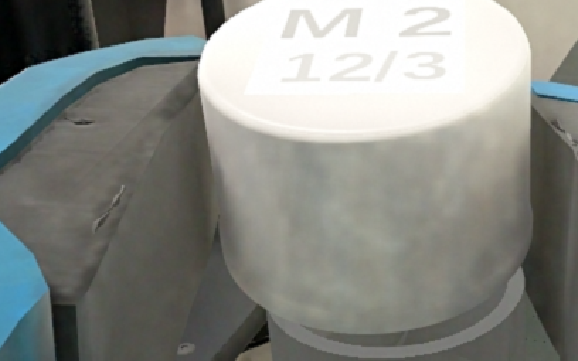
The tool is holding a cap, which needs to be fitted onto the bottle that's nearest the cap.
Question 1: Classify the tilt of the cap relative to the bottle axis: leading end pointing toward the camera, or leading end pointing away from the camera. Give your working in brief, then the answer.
If it were straight, the cap would be seen about 62° from end-on
It's seen about 51° from end-on
Its back end leans 62 - 51 = 11° toward the camera, so its leading end points away from the camera
Answer: Away

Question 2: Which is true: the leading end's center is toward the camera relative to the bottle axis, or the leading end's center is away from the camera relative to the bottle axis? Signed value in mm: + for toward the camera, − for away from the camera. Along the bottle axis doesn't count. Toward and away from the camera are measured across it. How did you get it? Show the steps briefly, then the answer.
Leading end at (377, 219), bottle at (394, 278)
Gap along the axis ≈ 8.2 mm
Pushed straight on, it lands at (381, 272)
Its miss has a component of 7.1 px away from the camera
Scale that way ≈ 3.89 px/mm
Offset = 7.1 / 3.89 = 1.8 mm
Answer: -1.8

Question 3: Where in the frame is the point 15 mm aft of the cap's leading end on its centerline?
(370, 125)

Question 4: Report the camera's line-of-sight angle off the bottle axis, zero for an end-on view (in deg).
59

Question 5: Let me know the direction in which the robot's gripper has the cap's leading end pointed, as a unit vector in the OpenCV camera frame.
[0.05, 0.86, 0.51]
